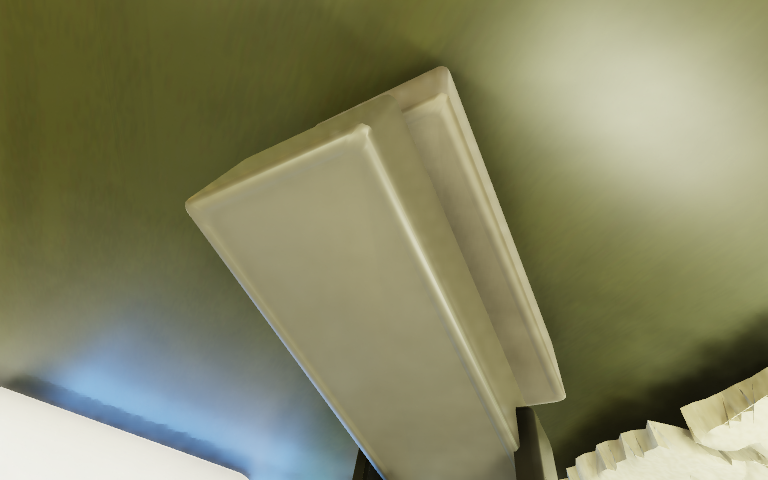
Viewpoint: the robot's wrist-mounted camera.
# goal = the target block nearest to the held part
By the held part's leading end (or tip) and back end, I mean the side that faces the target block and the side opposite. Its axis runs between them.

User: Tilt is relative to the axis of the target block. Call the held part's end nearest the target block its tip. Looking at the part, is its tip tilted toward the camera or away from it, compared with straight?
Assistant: away
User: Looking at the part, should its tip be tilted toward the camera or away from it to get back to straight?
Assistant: toward
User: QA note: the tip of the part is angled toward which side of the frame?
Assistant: Right
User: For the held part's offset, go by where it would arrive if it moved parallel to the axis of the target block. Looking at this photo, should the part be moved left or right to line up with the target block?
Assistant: It should be moved right.
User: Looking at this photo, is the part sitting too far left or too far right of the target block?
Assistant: It's sitting too far left.
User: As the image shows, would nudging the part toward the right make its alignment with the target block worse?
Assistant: No
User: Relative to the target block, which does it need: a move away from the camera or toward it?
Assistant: away
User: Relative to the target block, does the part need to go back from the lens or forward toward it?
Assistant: Back from the lens, 0.8 mm.
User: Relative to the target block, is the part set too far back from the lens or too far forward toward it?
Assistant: Too far forward toward the lens, 0.8 mm.
